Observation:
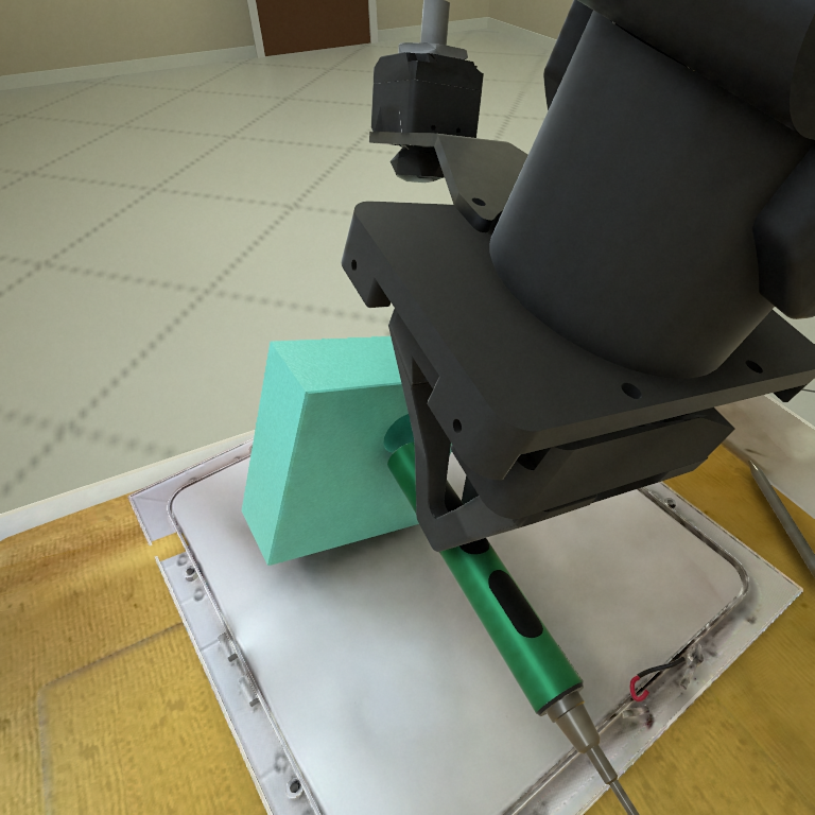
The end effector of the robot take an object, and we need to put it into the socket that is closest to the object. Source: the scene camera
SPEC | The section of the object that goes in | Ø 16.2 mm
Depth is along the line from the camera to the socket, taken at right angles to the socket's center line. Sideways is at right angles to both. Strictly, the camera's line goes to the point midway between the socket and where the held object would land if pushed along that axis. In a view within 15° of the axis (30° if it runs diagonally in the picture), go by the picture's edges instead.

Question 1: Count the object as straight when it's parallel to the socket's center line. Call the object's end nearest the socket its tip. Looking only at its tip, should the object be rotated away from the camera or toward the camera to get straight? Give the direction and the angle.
Away from the camera, 3°

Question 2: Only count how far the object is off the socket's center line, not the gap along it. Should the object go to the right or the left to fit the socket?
It should go to the right.

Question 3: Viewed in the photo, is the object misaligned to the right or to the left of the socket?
Left

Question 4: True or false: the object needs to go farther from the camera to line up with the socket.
False

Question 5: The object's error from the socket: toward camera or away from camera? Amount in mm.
Away from camera, 5 mm.

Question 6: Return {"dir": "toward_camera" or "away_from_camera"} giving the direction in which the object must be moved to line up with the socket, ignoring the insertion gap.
{"dir": "toward_camera"}

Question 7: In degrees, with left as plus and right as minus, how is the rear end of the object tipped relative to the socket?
+5°
